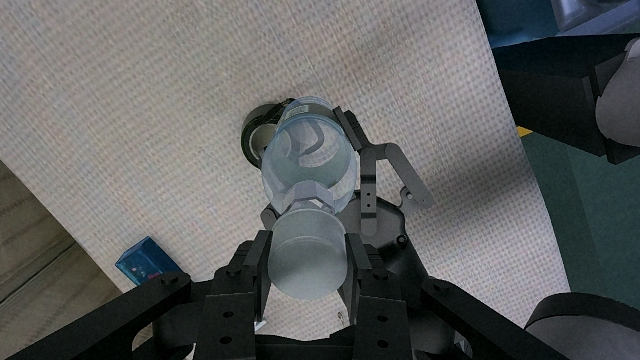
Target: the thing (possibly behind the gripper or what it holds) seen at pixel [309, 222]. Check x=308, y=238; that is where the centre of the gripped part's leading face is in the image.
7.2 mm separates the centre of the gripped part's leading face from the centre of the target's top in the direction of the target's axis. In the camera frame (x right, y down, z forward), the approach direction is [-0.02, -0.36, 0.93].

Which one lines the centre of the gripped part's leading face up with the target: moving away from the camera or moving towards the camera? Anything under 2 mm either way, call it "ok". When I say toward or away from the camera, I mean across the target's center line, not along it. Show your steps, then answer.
Leading end at x=308, y=238, target at x=309, y=222
Gap along the axis ≈ 7.2 mm
Pushed straight on, it lands at x=308, y=230
Its miss has a component of 8.4 px away from the camera
Scale that way ≈ 1.88 px/mm
Offset = 8.4 / 1.88 = 4.5 mm
Answer: towards
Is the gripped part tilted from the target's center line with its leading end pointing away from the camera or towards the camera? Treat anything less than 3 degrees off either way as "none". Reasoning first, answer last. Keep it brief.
If it were straight, the gripped part would be seen about 31° from end-on
It's seen about 36° from end-on
Its tail end leans 36 - 31 = 5° away from the camera, so its leading end points towards the camera
Answer: towards
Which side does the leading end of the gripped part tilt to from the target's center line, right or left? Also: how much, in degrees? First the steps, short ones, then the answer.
Leading end at x=308, y=238
20 mm back along its center line: x=307, y=268
If it were straight, that would be at x=308, y=265
The difference has a component of 0.6 px left
At about 2.51 px/mm, that's 0.6 / 2.51 = 0.2 mm
Its tail end leans asin(0.2 / 20) = 1° that way, so its leading end points right
Answer: right, 1 degree
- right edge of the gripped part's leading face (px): x=346, y=239
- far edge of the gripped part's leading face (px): x=308, y=268
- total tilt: 5 degrees
